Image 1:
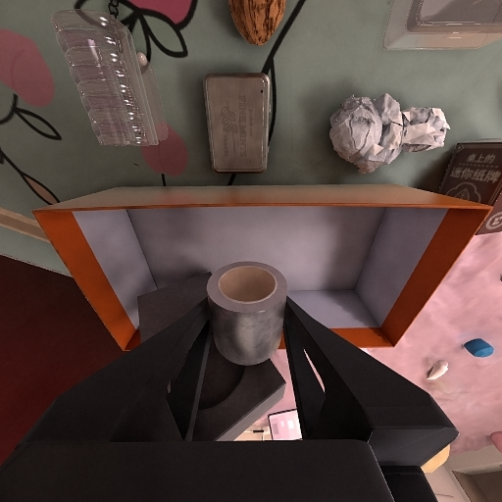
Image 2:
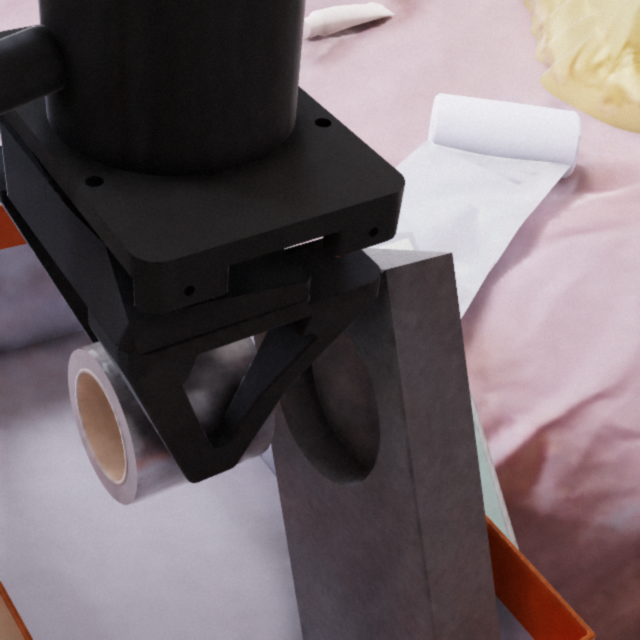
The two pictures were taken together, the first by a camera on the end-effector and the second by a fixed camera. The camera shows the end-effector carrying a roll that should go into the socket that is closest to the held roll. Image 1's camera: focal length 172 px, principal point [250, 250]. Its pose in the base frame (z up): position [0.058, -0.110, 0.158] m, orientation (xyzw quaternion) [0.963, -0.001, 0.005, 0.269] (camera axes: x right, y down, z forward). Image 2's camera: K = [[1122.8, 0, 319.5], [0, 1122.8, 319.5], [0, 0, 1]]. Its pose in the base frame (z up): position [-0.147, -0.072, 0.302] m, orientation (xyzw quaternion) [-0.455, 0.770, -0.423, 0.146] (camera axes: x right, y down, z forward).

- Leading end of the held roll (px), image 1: [247, 331]
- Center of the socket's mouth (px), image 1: [207, 359]
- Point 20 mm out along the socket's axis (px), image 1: [202, 341]
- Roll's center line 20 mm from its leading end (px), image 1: [247, 310]
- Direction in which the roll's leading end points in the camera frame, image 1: [0.00, 0.88, 0.47]
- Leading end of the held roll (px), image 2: [235, 381]
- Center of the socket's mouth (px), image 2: [323, 396]
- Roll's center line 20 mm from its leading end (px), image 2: [174, 402]
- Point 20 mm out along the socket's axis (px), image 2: [262, 416]
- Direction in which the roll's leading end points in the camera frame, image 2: [0.83, -0.27, 0.48]
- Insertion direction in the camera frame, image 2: [0.82, -0.23, 0.52]
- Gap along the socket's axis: 11.4 mm
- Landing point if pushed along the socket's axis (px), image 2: [268, 371]
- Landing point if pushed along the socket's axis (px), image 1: [247, 340]

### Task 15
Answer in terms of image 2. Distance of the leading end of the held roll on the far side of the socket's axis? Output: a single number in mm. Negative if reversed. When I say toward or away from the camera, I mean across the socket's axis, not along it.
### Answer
27.1

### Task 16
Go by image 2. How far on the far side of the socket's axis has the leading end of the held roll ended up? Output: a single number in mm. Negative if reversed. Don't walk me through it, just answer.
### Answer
27.1

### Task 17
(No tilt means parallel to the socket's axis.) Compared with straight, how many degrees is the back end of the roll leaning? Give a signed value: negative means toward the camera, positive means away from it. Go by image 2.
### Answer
+2°

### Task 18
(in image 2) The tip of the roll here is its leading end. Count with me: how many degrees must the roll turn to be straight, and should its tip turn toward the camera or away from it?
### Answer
2 degrees, away from the camera.

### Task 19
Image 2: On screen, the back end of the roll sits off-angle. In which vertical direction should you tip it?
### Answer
Up

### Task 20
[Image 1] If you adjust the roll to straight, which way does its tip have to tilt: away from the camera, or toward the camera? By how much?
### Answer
Away from the camera, 3 degrees

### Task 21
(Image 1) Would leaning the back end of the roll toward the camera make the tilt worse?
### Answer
No
